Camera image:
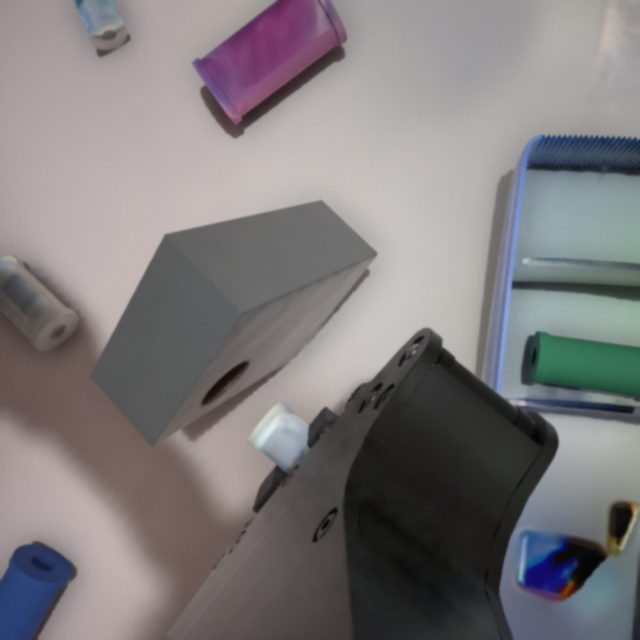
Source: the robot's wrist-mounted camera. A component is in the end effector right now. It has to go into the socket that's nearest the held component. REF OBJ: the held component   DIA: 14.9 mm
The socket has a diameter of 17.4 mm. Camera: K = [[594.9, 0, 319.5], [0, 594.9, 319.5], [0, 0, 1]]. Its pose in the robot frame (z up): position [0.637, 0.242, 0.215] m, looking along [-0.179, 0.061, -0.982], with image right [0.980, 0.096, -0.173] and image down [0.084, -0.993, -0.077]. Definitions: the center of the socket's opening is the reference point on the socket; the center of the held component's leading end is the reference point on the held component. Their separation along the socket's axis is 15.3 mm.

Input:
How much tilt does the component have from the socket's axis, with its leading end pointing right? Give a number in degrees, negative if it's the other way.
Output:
-6.2
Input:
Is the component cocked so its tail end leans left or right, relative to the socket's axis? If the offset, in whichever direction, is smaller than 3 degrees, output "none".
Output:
Right
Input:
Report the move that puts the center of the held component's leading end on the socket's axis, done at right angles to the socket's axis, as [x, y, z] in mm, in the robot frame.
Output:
[-0.2, -0.2, 1.6]
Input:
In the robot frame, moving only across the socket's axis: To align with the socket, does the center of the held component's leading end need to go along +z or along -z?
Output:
+z
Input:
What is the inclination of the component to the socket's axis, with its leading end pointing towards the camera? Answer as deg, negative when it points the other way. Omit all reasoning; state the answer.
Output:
-0.4
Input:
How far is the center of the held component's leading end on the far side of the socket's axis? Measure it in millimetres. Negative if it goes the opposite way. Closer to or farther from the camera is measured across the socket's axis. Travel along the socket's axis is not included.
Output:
1.5
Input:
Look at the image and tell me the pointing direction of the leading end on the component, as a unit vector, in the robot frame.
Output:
[-0.84, 0.55, 0.02]
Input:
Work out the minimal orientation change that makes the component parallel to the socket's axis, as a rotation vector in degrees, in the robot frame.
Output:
[-1, -1, -6]
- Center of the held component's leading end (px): (265, 421)
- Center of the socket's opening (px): (225, 383)
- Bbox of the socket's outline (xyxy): [201, 361, 249, 405]
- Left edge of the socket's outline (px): (202, 405)
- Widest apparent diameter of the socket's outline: 63 px
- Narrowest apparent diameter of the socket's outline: 13 px
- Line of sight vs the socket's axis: 77.9 degrees
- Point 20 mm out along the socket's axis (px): (274, 435)
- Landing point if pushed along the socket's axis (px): (228, 382)
